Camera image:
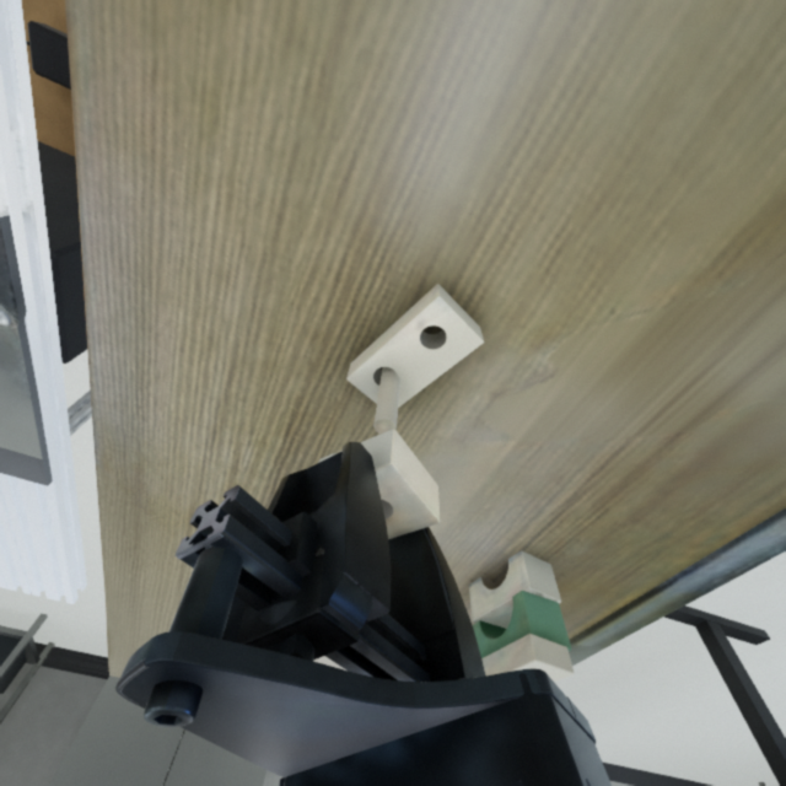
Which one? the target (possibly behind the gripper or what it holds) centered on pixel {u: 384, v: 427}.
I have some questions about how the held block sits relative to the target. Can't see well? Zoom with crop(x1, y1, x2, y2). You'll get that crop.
crop(260, 340, 470, 550)
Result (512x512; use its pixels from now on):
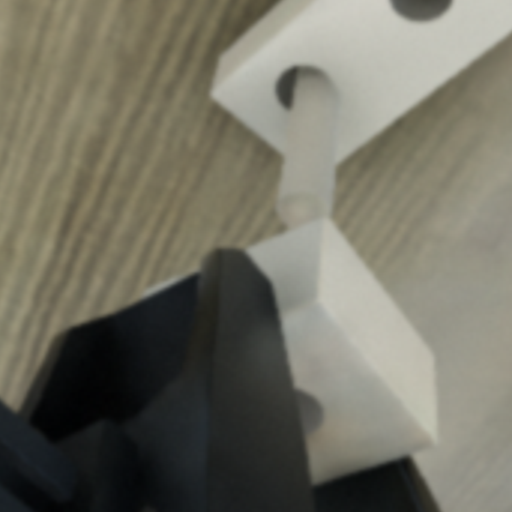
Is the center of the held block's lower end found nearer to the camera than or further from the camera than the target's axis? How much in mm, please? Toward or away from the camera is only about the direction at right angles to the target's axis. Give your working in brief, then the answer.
Leading end at [292, 322], target at [303, 212]
Gap along the axis ≈ 28.8 mm
Pushed straight on, it lands at [307, 189]
Its miss has a component of 22.6 px nearer to the camera
Scale that way ≈ 4.69 px/mm
Offset = 22.6 / 4.69 = 4.8 mm
So: 4.8 mm nearer
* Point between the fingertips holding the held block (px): [261, 393]
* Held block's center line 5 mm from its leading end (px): [289, 351]
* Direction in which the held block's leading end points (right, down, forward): [0.06, -0.58, 0.81]
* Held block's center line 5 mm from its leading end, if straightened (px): [289, 351]
